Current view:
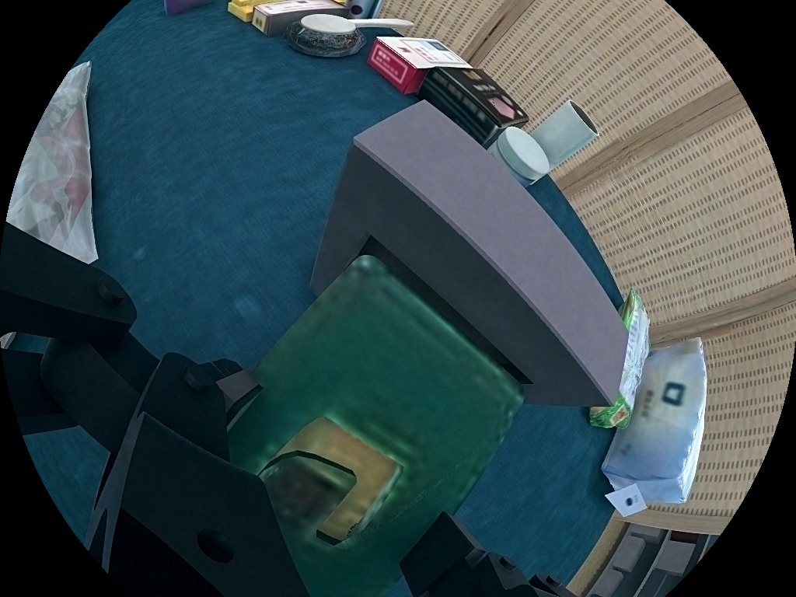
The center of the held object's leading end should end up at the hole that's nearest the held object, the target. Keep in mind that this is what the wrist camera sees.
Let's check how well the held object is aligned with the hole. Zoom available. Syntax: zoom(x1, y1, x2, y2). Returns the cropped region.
zoom(200, 107, 690, 597)
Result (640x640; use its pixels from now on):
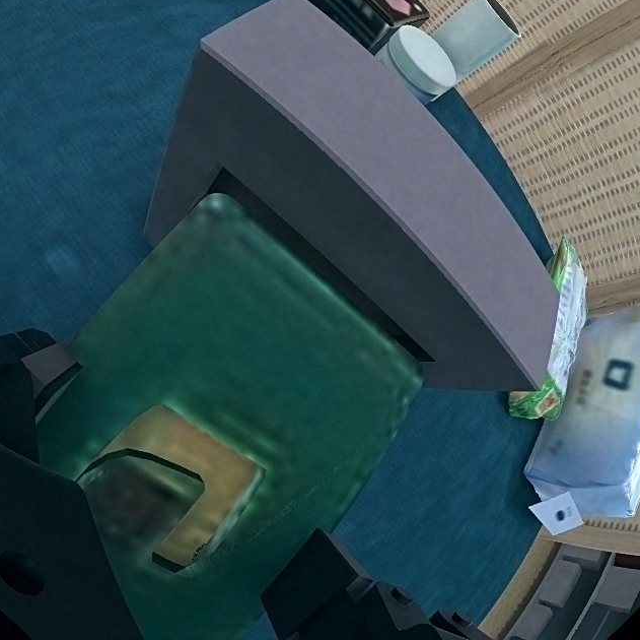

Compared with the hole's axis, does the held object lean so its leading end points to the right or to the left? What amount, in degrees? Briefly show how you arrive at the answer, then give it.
Leading end at (304, 298)
50 mm back along its center line: (194, 457)
If it were straight, that would be at (193, 457)
The difference has a component of 0.5 px to the right
At about 4.18 px/mm, that's 0.5 / 4.18 = 0.1 mm
Its back end leans asin(0.1 / 50) = 0° that way
Answer: 0°

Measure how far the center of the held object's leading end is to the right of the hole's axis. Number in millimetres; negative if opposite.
1.5

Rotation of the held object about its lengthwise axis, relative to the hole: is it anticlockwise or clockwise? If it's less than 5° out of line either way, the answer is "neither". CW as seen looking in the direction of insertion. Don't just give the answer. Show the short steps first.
Across its leading end, its midline runs from (204, 214) to (385, 366)
Matched to the hole, that would run from (205, 213) to (384, 366)
So it's rolled about 1° anticlockwise
Answer: neither

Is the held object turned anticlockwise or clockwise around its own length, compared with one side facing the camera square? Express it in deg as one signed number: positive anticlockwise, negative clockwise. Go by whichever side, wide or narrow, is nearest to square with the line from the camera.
-19

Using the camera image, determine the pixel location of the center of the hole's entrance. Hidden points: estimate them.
(305, 285)

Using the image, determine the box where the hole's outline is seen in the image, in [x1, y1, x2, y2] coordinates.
[185, 160, 436, 361]

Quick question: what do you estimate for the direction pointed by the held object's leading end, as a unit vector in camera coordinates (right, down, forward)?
[0.55, -0.73, 0.41]

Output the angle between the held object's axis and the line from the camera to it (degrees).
68°

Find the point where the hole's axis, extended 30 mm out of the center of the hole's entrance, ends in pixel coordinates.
(241, 380)

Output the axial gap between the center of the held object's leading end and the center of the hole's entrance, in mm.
2.5 mm

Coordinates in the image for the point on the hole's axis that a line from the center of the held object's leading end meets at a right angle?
(300, 293)

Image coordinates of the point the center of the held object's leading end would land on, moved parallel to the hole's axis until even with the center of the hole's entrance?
(308, 291)
